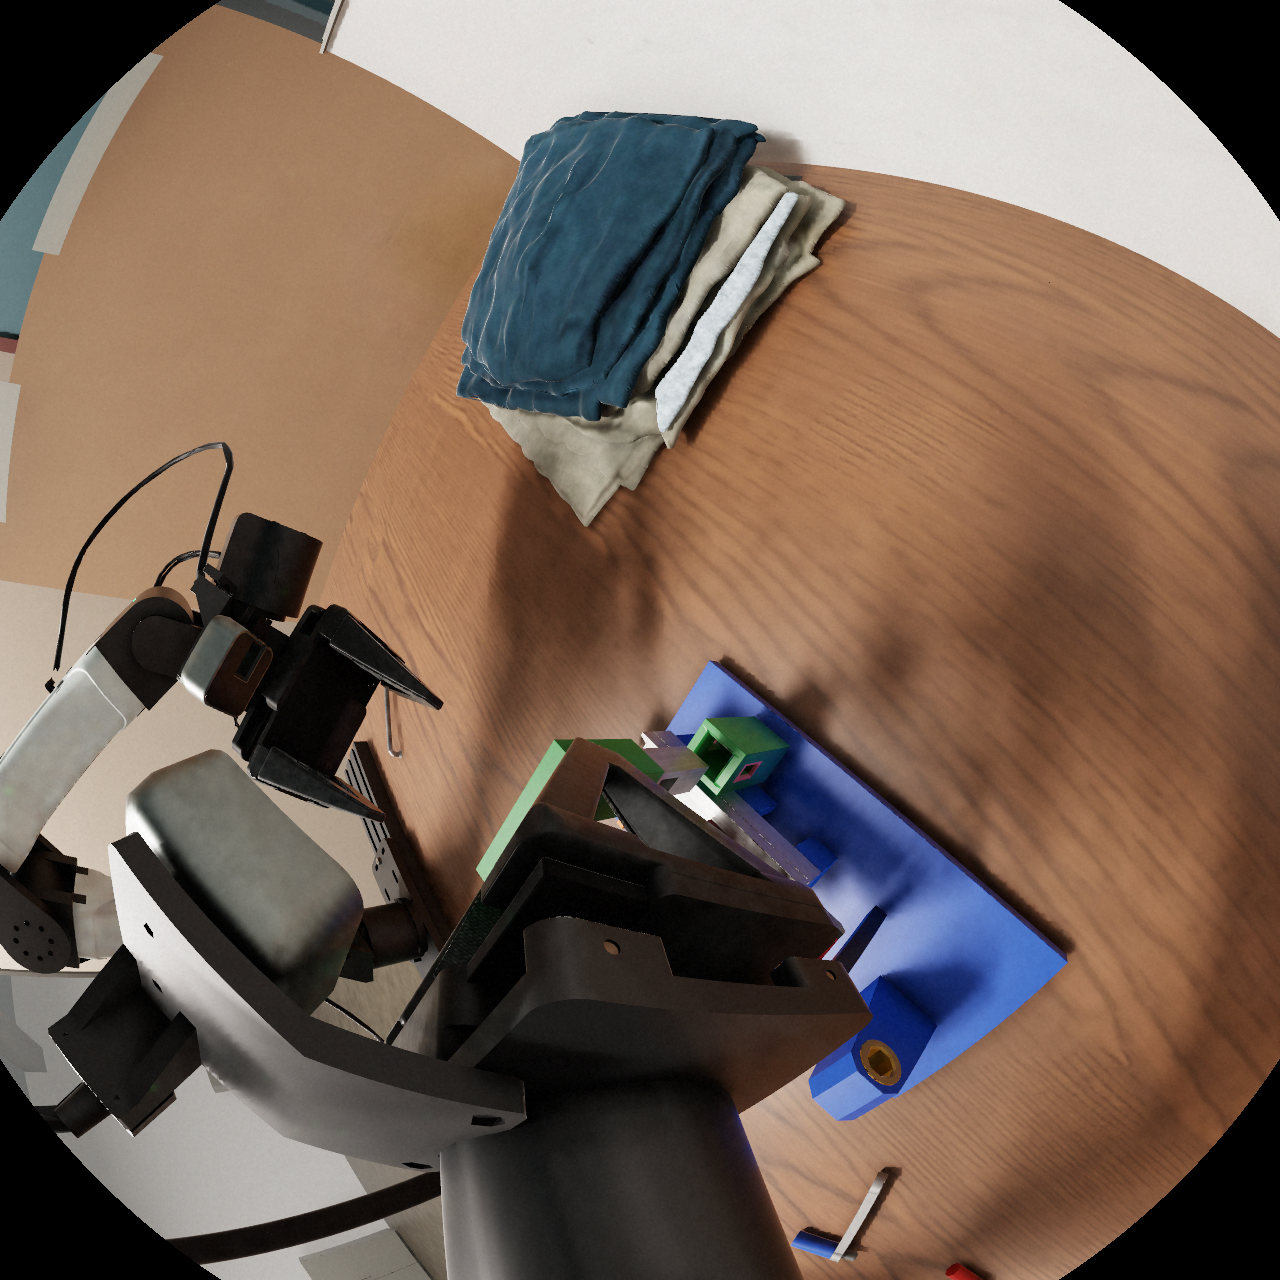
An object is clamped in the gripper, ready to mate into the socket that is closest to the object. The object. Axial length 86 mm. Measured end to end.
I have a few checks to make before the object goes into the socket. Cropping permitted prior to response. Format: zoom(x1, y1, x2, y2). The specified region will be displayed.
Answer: zoom(590, 690, 770, 870)
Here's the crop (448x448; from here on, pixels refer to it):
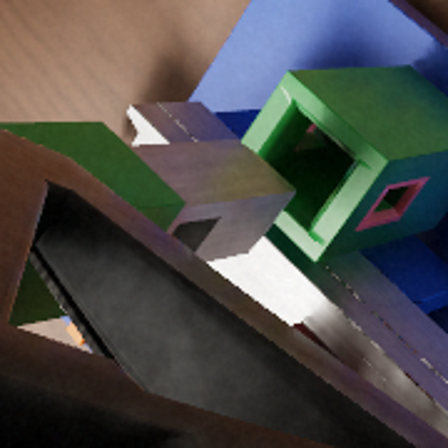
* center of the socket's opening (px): (301, 166)
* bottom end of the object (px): (257, 194)
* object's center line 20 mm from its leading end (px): (199, 202)
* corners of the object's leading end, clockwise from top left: (253, 147), (300, 190), (262, 241), (216, 198)
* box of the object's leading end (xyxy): [216, 147, 300, 241]
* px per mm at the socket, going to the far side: 4.8
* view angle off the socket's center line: 31 degrees
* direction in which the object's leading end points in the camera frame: [0.55, 0.14, 0.82]
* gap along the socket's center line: 13 mm
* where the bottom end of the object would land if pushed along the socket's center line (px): (296, 187)
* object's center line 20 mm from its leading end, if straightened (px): (189, 205)
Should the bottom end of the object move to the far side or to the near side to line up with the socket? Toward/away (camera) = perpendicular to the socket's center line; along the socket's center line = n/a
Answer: near side
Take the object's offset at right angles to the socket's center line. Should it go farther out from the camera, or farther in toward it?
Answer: Farther in toward the camera, 2 mm.
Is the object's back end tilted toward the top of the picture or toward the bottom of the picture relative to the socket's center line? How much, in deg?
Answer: 1 degree up
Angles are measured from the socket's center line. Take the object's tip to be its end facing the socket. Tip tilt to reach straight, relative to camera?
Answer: 5° toward the camera.
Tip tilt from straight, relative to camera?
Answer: 5° away from the camera.
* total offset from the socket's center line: 4 mm
